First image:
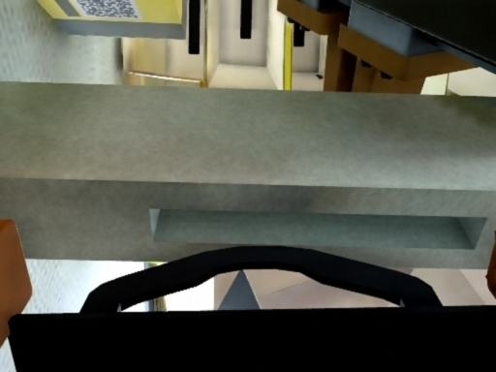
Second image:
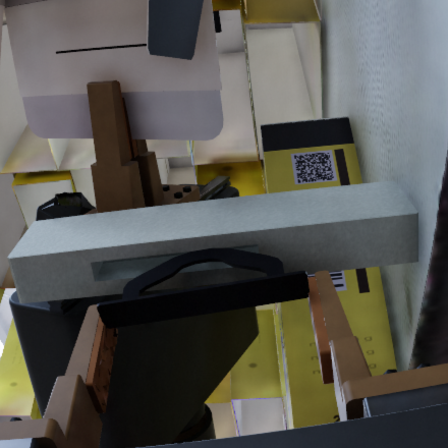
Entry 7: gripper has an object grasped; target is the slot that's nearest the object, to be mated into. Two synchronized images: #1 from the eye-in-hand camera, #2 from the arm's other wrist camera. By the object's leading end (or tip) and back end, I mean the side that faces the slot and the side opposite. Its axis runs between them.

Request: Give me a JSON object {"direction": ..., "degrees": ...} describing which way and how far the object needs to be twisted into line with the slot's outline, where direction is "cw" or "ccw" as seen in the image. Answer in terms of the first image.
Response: {"direction": "cw", "degrees": 3}
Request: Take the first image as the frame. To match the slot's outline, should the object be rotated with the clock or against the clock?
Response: with
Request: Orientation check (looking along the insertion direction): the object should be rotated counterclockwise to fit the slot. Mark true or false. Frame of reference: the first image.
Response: False
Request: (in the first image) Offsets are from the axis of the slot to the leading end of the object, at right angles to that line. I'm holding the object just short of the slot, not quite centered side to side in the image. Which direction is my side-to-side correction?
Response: Rightward.
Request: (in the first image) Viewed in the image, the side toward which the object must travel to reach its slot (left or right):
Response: Right
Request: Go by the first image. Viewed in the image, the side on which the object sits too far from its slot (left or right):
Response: Left
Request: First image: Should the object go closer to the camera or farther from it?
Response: Closer
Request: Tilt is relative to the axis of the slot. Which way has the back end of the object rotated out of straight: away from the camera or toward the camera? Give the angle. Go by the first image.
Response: Toward the camera, 13°
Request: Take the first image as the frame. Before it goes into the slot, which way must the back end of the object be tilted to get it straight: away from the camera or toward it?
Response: The back end must be tilted 13° away from the camera.
